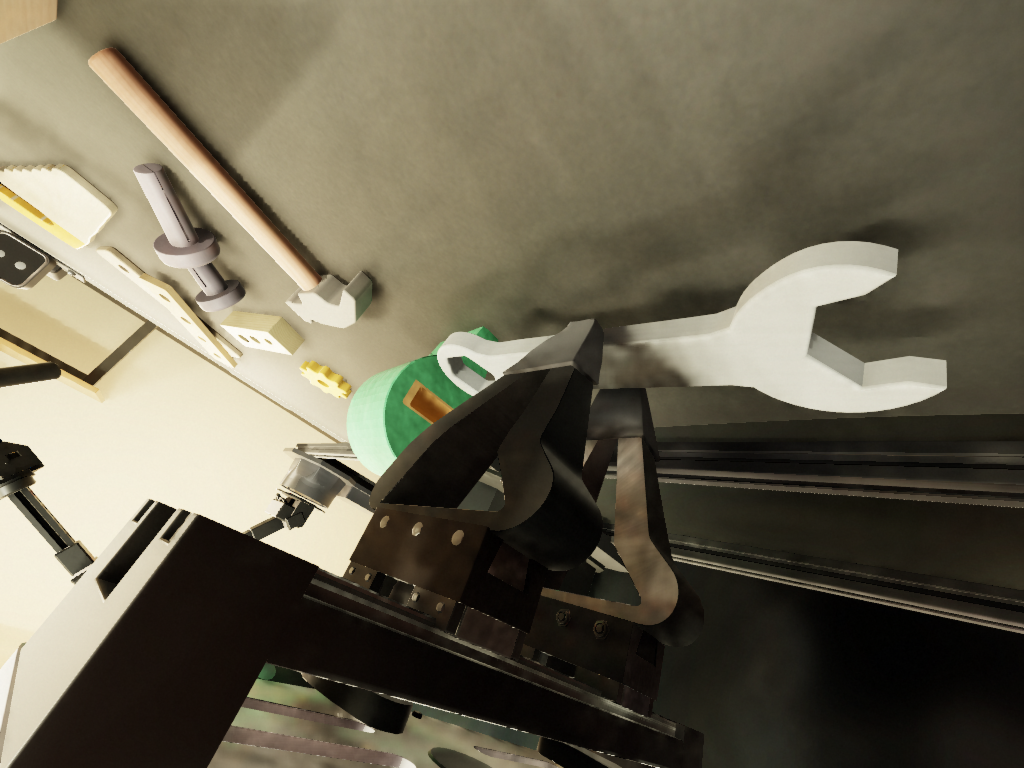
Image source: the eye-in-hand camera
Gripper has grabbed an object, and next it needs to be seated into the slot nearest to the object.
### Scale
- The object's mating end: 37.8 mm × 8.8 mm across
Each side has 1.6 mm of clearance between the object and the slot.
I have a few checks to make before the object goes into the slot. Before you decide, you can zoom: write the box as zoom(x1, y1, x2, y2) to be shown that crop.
zoom(290, 190, 740, 640)
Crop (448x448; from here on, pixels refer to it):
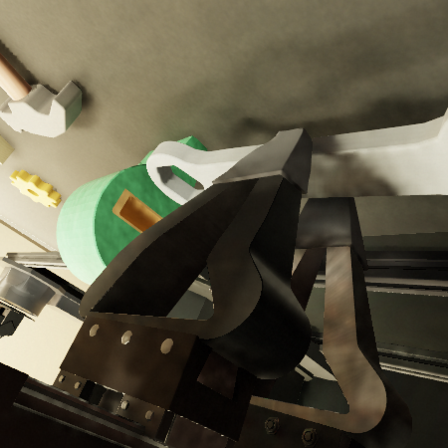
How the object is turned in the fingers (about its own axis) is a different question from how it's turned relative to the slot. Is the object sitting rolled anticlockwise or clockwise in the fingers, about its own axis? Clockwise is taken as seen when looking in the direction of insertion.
Clockwise
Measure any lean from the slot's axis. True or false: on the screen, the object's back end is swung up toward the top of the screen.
False
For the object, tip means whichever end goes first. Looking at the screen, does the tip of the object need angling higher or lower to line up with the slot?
Lower
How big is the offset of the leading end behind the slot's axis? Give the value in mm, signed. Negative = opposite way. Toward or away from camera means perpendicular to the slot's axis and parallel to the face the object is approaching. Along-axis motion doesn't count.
-4
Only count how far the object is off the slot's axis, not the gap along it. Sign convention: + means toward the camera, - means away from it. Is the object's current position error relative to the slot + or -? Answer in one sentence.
The error is +.
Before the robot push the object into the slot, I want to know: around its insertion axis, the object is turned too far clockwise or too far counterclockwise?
Too far clockwise
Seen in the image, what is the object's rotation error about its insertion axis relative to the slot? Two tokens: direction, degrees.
clockwise 5
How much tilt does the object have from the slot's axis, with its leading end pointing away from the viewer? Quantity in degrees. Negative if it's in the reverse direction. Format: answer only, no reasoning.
-1
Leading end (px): (162, 180)
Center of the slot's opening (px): (153, 226)
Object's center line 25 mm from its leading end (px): (195, 178)
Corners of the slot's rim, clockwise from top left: (130, 195), (185, 238), (176, 256), (118, 214)
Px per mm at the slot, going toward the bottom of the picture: 1.9
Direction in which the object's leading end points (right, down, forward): [-0.69, 0.02, 0.73]
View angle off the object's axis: 36 degrees
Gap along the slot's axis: 22 mm
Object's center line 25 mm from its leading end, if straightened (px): (193, 172)
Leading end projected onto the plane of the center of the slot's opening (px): (138, 187)
